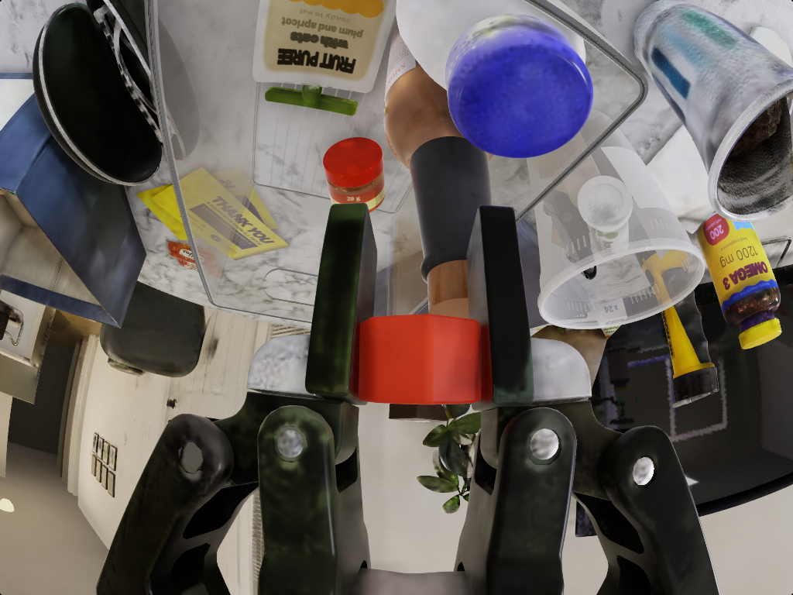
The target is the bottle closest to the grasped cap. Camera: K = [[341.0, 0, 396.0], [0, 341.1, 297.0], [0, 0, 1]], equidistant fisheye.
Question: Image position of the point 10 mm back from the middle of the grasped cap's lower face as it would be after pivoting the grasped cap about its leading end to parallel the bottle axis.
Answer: [419, 379]
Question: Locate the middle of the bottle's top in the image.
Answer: [463, 312]
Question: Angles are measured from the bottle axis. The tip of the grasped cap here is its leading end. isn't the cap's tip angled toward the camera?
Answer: yes
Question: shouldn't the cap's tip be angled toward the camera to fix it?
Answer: no
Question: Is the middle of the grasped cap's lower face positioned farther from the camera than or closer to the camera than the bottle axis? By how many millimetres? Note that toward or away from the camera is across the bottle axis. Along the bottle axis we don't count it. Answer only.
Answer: Closer, 30.0 mm
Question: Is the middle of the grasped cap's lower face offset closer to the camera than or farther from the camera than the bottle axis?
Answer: Closer
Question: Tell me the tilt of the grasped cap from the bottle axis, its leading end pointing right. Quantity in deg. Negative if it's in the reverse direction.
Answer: 1
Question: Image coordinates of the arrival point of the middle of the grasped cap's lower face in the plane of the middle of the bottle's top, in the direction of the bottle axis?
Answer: [420, 259]
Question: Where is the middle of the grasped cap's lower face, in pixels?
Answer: [420, 327]
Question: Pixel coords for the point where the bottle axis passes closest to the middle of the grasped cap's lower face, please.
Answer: [465, 364]
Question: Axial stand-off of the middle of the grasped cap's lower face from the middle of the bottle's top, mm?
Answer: 15.2 mm
